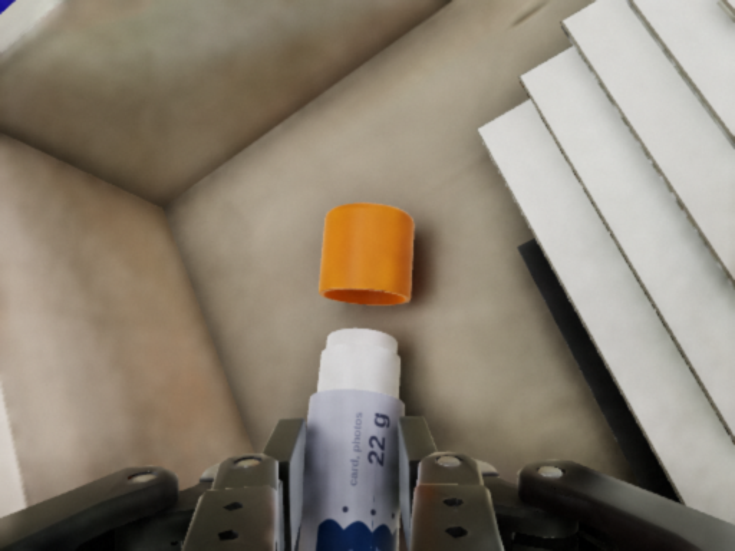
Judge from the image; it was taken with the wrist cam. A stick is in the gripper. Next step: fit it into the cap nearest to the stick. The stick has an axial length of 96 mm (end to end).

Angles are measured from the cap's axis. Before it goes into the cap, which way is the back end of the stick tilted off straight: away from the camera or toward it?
The back end is tilted 15° toward the camera.
